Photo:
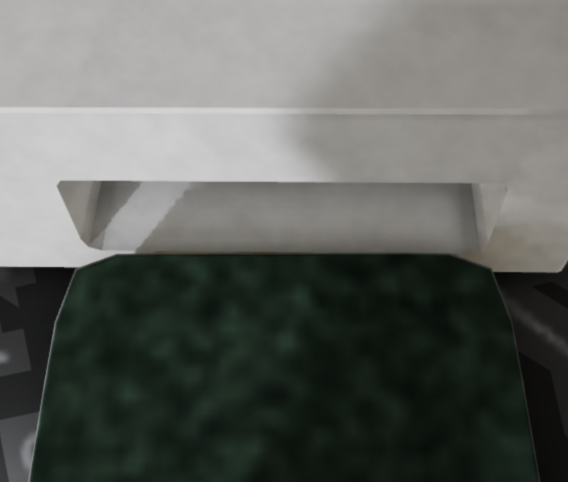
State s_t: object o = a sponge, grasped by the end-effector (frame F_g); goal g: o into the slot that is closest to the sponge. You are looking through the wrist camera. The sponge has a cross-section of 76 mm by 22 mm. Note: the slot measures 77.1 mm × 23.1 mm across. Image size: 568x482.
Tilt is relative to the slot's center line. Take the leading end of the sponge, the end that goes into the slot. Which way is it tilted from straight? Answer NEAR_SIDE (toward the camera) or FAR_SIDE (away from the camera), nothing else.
NEAR_SIDE
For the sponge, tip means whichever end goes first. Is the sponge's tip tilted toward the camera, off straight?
Yes.
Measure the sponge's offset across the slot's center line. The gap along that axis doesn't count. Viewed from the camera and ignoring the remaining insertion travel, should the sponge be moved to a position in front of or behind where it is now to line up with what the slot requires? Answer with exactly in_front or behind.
in_front
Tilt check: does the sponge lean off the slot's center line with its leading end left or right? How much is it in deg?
2° left
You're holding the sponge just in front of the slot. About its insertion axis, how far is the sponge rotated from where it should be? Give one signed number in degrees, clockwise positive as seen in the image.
+2°
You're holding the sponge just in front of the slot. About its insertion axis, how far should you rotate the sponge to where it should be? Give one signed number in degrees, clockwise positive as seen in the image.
-2°
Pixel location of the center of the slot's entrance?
[281, 219]
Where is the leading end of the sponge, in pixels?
[283, 273]
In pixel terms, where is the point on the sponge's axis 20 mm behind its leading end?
[283, 378]
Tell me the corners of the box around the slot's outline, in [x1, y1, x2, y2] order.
[52, 180, 513, 254]
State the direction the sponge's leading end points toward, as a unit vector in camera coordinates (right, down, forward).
[0.00, -0.87, 0.49]
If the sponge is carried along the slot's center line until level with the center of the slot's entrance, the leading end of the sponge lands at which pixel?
[284, 241]
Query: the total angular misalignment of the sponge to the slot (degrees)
3
